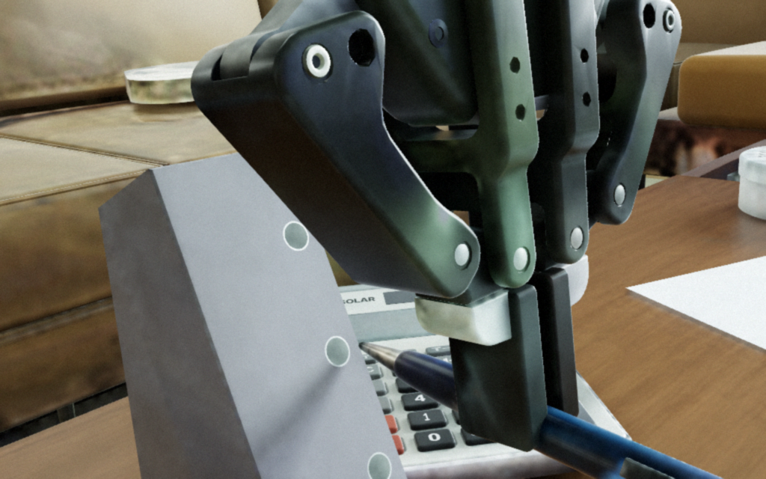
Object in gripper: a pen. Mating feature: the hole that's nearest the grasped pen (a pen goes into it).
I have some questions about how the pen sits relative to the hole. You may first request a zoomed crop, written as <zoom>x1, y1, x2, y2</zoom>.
<zoom>280, 270, 430, 420</zoom>
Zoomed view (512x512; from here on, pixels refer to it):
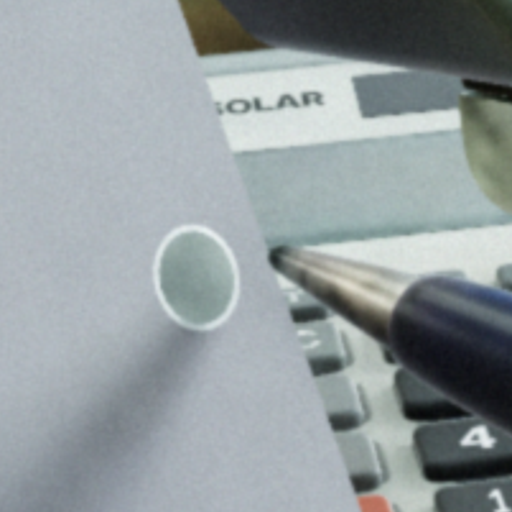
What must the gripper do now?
Tilt the pen's tail end 28 degrees toward the top of the picture, pivoting on its leading end. Move the pen 6.4 mm toward the viewer. Then slide it straight in.
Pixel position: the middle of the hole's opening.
(197,277)
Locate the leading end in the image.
(272,254)
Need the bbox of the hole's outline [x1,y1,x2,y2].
[158, 231, 234, 324]
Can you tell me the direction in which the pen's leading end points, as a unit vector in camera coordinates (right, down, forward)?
[-0.69, -0.21, 0.69]
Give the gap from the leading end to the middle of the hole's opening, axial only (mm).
2.5
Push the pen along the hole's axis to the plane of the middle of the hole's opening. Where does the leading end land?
(254,259)
